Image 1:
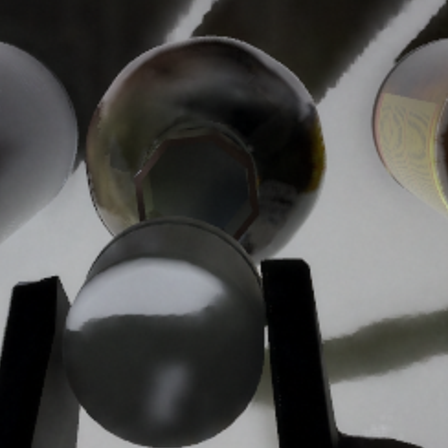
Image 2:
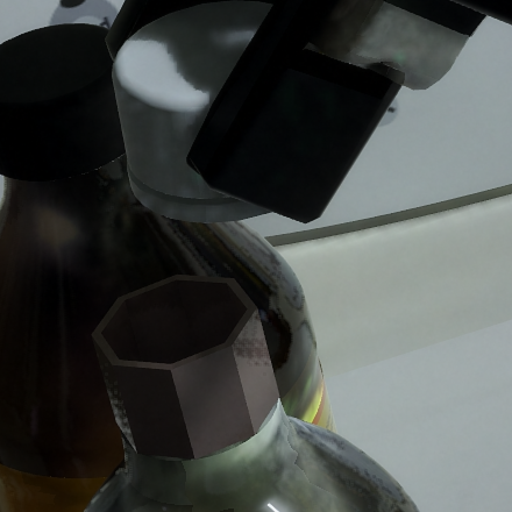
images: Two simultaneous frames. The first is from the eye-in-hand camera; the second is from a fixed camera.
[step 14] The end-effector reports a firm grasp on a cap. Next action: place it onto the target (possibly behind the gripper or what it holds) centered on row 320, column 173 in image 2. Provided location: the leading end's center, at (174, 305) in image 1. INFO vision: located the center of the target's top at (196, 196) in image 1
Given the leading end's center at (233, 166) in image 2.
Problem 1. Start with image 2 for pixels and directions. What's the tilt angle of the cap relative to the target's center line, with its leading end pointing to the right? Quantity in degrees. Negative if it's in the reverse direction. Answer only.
-3

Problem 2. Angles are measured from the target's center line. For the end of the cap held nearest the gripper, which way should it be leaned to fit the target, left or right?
left

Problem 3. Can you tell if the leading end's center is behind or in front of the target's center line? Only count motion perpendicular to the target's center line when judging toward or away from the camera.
In front

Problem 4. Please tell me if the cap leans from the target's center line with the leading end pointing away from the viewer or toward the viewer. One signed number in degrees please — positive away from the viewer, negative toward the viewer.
0

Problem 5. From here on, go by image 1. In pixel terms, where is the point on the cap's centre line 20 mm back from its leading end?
(163, 354)

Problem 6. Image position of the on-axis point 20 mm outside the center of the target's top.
(192, 216)

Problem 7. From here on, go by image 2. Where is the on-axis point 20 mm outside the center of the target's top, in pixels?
(144, 212)

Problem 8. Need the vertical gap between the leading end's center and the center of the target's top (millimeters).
25 mm

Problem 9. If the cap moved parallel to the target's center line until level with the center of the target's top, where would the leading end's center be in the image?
(267, 301)

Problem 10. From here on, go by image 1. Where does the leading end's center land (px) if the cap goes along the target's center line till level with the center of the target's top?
(182, 267)

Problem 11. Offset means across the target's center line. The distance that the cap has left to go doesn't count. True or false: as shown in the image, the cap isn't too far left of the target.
False

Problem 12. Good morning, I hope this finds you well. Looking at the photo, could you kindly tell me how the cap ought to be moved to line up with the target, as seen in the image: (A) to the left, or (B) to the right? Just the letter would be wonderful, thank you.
B

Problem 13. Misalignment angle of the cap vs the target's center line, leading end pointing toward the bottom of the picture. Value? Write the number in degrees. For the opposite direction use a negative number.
-3

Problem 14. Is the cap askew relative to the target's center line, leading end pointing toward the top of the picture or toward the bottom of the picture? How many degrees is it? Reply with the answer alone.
Up, 3°
